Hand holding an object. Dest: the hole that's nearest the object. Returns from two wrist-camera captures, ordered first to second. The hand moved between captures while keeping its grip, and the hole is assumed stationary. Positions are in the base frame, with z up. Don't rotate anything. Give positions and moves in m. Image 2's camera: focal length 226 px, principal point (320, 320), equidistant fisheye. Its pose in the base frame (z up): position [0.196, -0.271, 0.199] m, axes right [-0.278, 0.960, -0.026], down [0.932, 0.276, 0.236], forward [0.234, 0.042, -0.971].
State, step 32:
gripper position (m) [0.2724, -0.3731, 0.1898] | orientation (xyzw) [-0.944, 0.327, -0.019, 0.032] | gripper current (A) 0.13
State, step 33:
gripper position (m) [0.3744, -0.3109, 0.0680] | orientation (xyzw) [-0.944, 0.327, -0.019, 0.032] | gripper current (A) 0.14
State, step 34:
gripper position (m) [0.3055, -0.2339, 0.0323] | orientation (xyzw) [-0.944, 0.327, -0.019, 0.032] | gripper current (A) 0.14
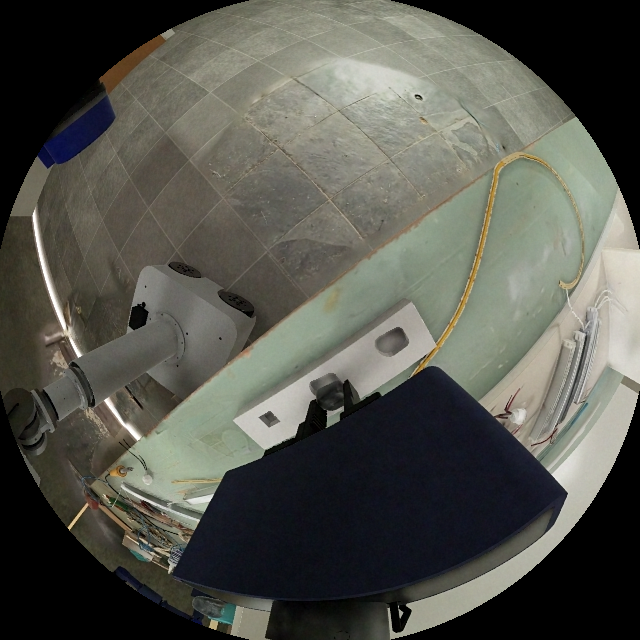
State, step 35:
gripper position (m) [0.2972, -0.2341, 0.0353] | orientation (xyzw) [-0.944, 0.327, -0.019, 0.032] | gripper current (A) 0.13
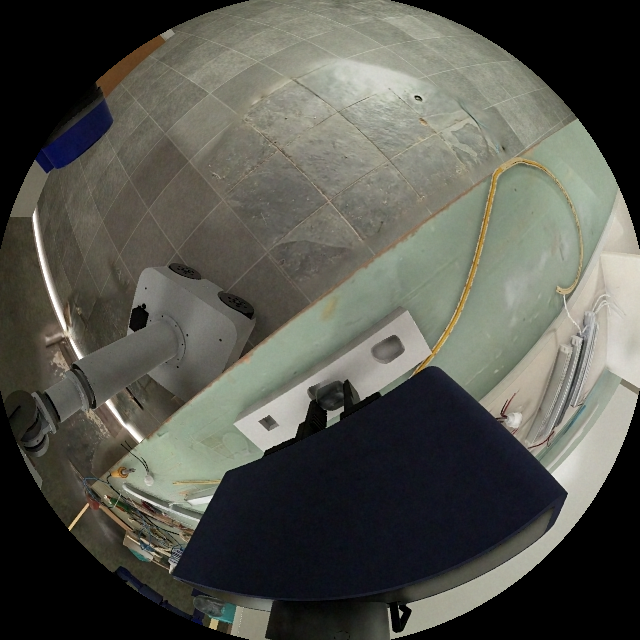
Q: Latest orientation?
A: [-0.944, 0.327, -0.019, 0.032]
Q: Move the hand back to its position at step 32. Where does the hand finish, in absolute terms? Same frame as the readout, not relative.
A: [0.2724, -0.3731, 0.1898]
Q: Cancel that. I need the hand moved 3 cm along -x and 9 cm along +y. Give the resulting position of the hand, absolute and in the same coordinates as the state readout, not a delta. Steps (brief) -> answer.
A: Now at [0.2972, -0.2341, 0.0353]
Move by [-0.0300, 0.0900, 0.0000]
x: 0.2972 - 0.0300 = 0.2672
y: -0.2341 + 0.0900 = -0.1441
z: 0.0353 + 0.0000 = 0.0353
Answer: [0.2672, -0.1441, 0.0353]
